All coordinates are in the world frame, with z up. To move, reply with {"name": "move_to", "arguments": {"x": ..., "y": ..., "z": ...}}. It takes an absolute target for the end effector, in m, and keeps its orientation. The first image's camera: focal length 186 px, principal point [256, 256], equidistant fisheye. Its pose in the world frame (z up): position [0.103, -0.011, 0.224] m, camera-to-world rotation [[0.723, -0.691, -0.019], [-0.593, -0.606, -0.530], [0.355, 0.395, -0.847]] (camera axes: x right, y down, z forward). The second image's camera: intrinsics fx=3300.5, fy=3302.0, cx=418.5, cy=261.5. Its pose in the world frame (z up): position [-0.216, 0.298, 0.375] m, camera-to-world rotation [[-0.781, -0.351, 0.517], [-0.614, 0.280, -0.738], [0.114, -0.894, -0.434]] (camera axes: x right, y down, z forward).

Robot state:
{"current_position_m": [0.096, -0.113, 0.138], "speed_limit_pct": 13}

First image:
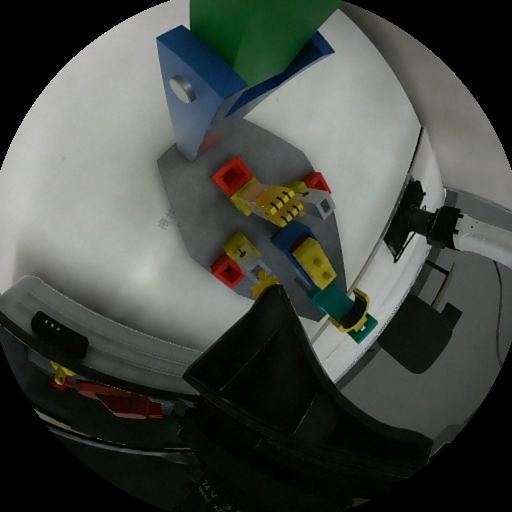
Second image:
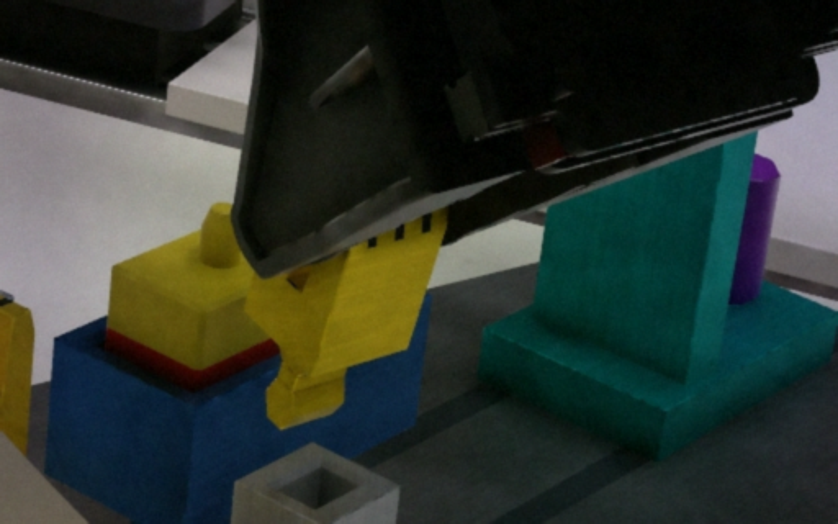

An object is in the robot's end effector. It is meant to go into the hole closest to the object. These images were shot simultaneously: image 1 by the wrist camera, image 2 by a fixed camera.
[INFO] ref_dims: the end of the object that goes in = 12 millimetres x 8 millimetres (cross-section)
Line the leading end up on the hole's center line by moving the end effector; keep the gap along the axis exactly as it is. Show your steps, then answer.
Now at [0.096, -0.113, 0.138]
Move by [-0.002, -0.005, 0.000]
x: 0.096 - 0.002 = 0.094
y: -0.113 - 0.005 = -0.118
z: 0.138 + 0.000 = 0.138
=> {"name": "move_to", "arguments": {"x": 0.094, "y": -0.118, "z": 0.138}}

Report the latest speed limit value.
13%
